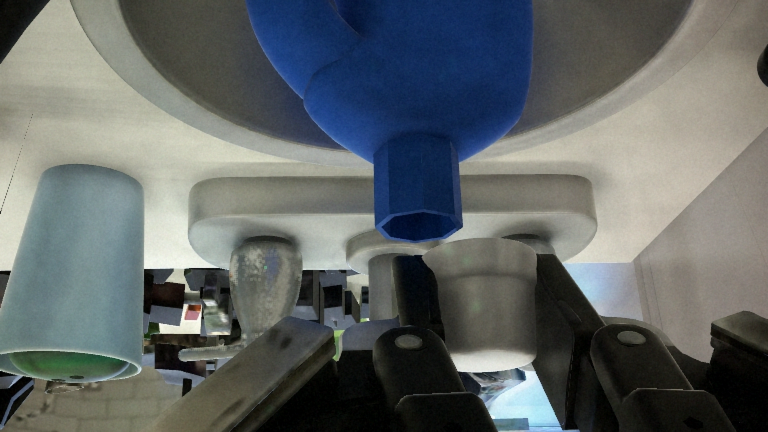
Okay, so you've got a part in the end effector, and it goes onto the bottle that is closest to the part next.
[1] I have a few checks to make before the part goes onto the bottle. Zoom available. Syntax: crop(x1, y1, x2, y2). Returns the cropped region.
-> crop(330, 112, 650, 432)
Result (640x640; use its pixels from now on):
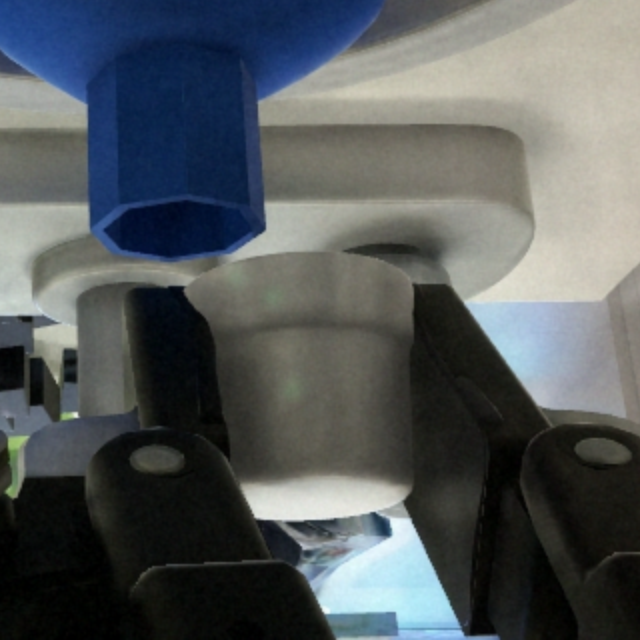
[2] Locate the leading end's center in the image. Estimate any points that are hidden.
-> (295, 293)
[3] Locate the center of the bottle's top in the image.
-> (177, 230)
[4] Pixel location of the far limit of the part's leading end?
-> (294, 331)
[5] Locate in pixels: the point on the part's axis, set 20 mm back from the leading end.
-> (308, 472)
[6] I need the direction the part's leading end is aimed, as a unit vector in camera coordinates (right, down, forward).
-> [-0.02, -0.91, 0.41]
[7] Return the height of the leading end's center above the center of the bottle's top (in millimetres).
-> 9.2 mm
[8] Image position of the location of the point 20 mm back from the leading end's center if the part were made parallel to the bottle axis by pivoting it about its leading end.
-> (309, 472)
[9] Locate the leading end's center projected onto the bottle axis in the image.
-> (181, 306)
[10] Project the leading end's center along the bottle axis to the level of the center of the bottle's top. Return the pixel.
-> (289, 216)
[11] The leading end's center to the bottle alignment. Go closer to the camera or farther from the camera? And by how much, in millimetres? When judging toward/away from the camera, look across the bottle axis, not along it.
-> Farther, 2.2 mm
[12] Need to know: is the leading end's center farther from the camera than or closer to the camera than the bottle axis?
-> Closer
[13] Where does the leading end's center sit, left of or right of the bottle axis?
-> Right
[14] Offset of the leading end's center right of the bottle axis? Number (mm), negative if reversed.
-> 12.7
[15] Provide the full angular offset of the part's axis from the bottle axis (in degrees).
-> 1°
